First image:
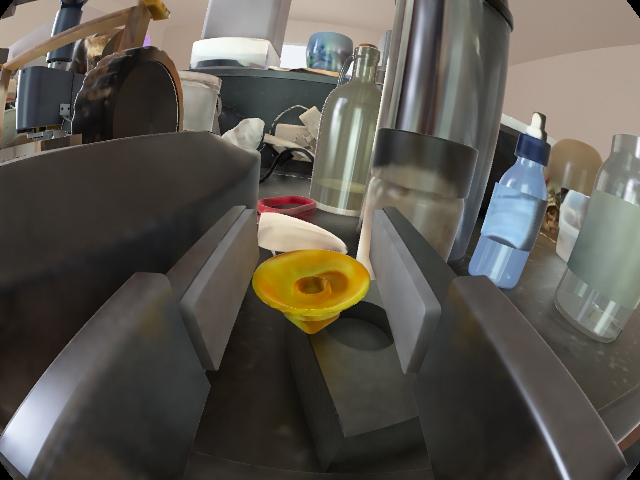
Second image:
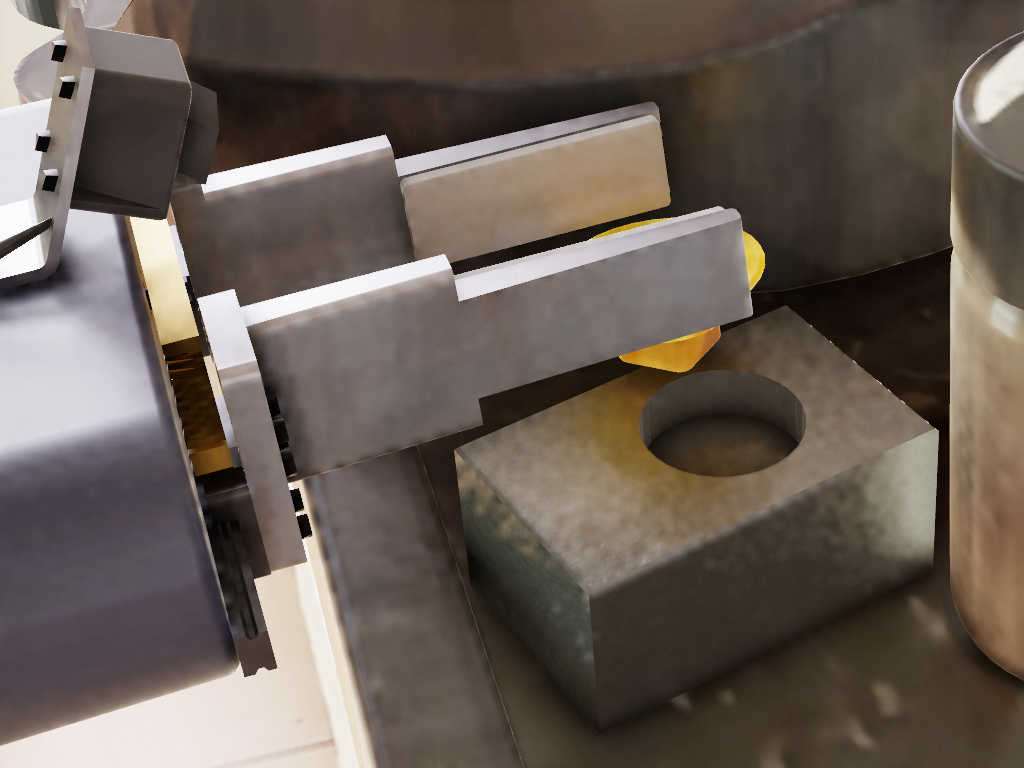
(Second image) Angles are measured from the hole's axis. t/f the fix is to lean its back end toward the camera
true

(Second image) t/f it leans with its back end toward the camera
false

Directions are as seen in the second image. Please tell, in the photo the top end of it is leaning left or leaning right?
left

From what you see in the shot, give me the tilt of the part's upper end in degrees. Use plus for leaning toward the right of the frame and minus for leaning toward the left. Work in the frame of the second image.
-4°

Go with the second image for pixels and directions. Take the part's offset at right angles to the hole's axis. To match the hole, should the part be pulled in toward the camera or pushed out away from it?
Pulled in

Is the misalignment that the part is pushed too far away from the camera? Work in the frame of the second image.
Yes

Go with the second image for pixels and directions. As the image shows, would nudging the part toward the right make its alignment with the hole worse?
No

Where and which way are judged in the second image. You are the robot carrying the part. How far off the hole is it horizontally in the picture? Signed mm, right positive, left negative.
-8.8 mm

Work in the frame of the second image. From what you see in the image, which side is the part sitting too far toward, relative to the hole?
The left
